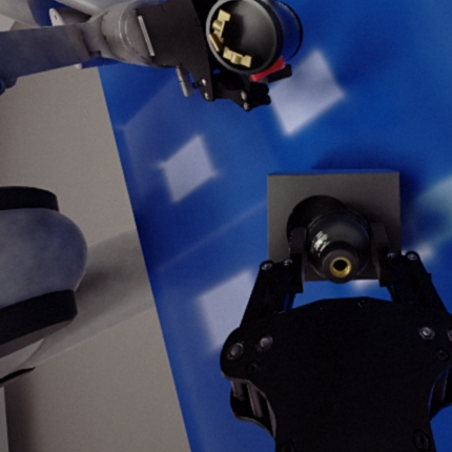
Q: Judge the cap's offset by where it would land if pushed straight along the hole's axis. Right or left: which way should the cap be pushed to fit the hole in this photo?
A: It should be pushed to the left.

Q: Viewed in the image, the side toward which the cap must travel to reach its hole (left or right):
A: Left

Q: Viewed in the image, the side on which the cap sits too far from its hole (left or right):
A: Right

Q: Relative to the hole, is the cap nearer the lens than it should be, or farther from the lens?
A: Farther

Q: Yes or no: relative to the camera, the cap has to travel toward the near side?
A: Yes

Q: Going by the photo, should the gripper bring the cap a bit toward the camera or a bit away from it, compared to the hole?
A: A bit toward the camera, 4.1 mm.

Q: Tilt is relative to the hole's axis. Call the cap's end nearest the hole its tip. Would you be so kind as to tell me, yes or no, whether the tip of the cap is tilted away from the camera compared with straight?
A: No

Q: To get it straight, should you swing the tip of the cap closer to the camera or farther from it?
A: farther
